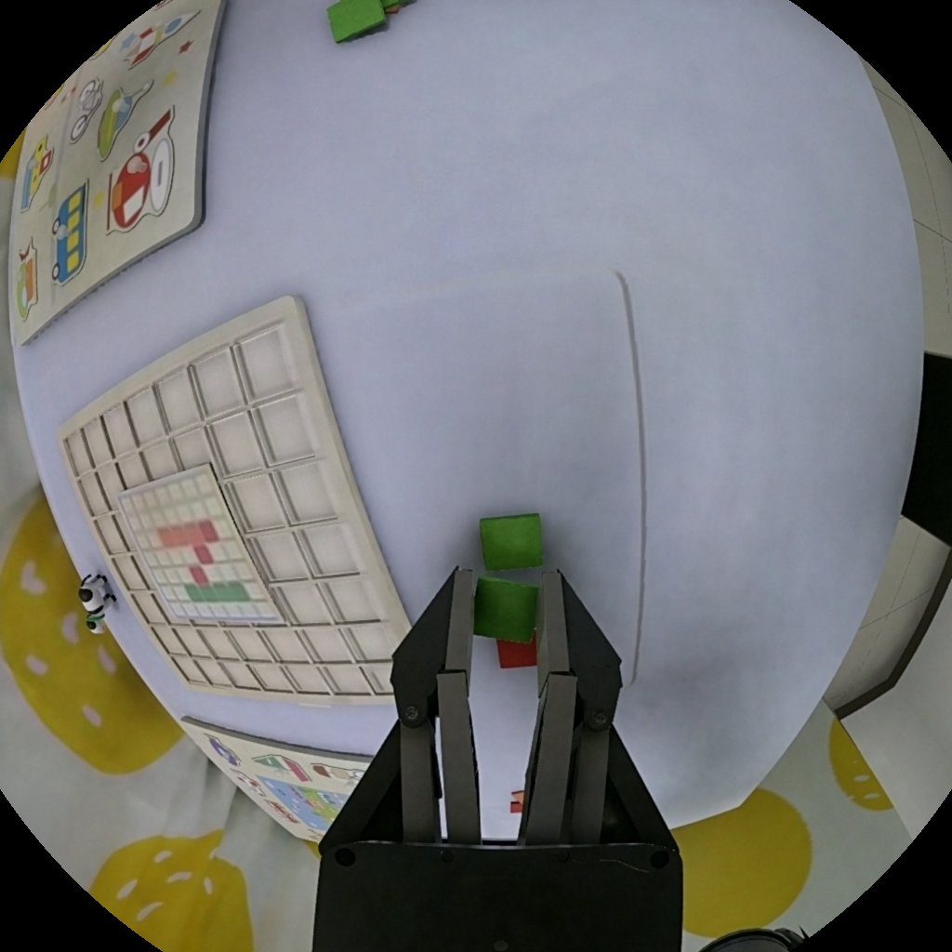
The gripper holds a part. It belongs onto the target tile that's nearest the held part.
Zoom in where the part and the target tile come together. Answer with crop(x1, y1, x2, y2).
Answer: crop(430, 470, 660, 700)
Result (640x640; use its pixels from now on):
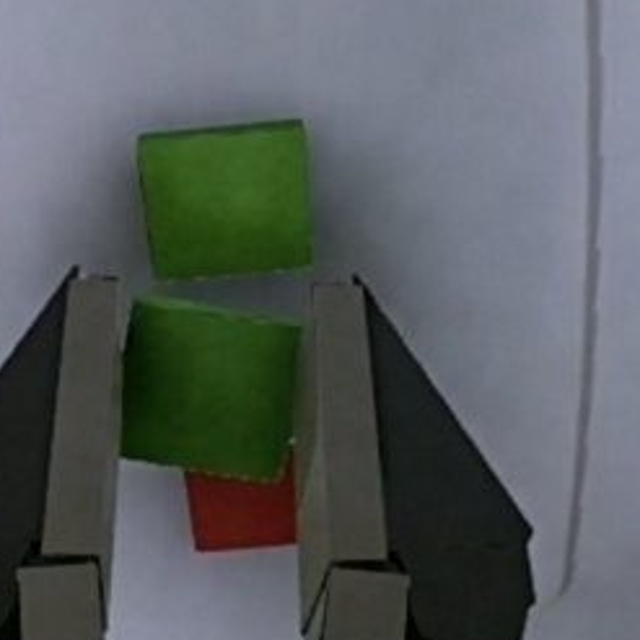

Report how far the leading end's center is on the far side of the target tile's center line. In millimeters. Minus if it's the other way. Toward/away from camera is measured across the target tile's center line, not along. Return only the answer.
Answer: 13.3

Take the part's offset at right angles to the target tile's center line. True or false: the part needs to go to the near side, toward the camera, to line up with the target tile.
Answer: True

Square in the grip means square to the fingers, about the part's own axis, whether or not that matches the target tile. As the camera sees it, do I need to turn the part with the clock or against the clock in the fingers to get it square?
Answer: against

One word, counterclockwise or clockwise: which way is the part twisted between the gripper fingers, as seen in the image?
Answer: clockwise

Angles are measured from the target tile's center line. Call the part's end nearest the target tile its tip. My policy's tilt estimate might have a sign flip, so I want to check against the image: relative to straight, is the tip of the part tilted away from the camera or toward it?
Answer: The tip is tilted away from the camera.

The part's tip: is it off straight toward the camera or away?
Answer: Away, by 9°.

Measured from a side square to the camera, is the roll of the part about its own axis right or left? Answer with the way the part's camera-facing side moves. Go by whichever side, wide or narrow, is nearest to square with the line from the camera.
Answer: Right

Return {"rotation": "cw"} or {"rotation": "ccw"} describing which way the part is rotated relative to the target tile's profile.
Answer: {"rotation": "cw"}

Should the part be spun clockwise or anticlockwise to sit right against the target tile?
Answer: anticlockwise
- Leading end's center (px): (209, 386)
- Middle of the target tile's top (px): (227, 208)
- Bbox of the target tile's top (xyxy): [133, 124, 314, 284]
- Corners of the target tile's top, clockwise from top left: (133, 141), (306, 124), (314, 269), (153, 284)
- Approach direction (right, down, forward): [0.04, -0.34, 0.94]
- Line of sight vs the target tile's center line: 30°
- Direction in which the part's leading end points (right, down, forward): [0.05, -0.20, 0.98]
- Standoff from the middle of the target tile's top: 26.9 mm
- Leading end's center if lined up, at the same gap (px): (235, 308)
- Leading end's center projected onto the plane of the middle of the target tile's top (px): (205, 280)
